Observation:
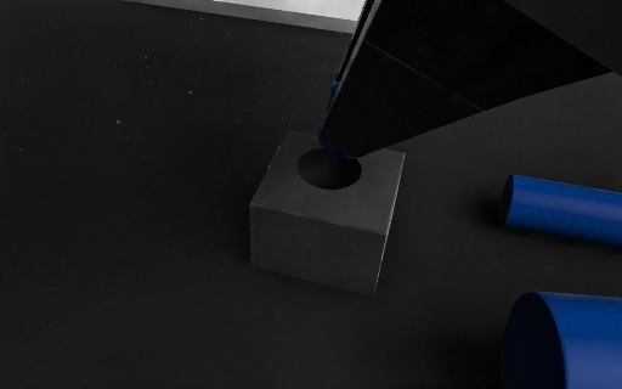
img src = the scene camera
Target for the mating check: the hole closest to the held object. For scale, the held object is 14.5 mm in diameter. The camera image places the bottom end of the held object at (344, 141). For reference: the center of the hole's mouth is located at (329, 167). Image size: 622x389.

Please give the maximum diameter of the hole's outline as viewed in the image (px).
65
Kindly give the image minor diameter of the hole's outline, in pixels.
41
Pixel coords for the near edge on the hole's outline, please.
(326, 189)
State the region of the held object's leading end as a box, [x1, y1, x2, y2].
[317, 124, 371, 159]
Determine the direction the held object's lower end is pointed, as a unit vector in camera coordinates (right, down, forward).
[-0.18, 0.71, 0.68]
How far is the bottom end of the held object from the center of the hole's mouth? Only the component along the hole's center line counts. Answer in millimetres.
3.6 mm
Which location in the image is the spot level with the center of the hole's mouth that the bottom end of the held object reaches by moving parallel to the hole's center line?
(343, 152)
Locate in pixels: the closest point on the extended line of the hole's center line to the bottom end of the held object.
(330, 156)
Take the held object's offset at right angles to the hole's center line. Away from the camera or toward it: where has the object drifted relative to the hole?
Away from it
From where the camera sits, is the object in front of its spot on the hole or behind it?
behind
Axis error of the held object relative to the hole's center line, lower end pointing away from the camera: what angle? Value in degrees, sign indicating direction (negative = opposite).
+1
